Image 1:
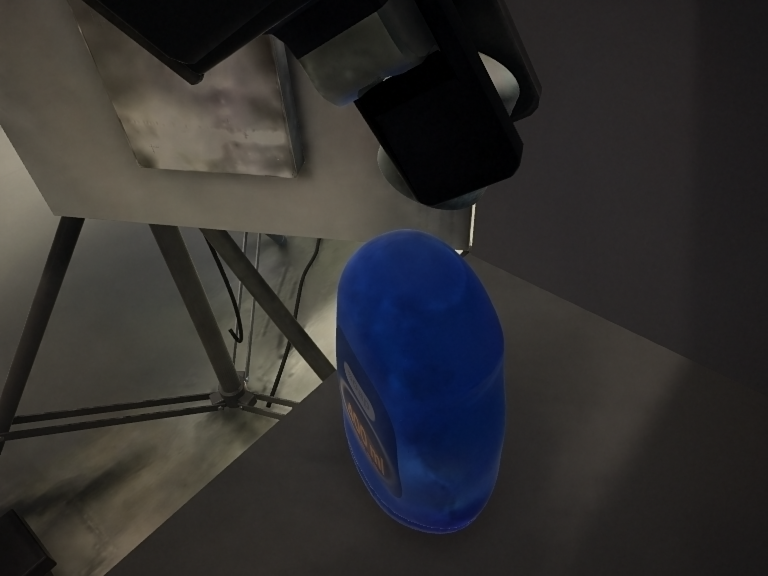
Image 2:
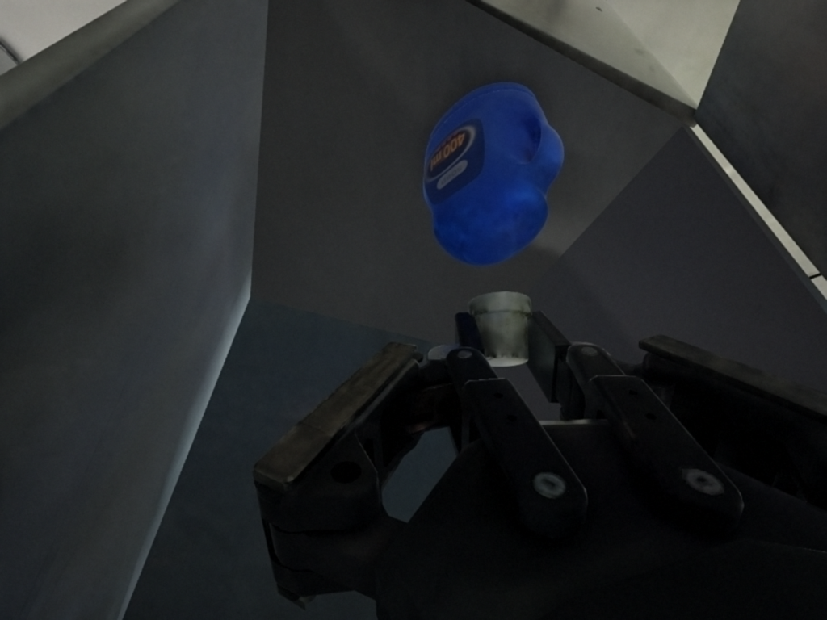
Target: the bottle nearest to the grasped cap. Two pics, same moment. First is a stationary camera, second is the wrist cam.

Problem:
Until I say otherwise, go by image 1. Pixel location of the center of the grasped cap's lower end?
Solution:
[431, 171]
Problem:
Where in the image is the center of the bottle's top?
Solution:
[411, 253]
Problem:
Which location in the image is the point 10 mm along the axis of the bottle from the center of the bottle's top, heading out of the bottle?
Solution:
[411, 223]
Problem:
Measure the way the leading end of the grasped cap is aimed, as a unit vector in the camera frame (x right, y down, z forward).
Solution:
[-0.28, 0.62, 0.74]
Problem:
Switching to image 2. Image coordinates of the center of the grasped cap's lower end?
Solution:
[498, 302]
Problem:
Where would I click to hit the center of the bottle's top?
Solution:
[497, 248]
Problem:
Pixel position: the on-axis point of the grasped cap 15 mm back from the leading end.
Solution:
[501, 337]
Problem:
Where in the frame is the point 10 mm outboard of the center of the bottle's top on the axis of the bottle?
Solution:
[499, 264]
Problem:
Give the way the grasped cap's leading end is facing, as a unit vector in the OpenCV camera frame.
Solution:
[0.00, -0.94, 0.33]
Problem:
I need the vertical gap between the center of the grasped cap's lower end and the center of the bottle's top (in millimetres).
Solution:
27.0
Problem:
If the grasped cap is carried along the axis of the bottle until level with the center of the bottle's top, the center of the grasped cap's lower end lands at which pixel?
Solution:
[492, 256]
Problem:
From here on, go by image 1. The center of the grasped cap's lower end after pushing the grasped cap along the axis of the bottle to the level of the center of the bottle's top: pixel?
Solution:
[429, 259]
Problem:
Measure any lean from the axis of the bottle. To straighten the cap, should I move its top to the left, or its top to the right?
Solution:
Top to the left
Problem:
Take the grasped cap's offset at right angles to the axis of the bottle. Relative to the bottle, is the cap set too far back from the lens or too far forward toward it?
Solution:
Too far forward toward the lens, 2.5 mm.
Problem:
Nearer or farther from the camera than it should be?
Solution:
nearer
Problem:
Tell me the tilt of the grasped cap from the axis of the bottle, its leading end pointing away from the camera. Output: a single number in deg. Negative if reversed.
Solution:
3.5
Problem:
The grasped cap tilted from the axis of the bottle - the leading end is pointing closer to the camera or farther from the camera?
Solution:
Farther
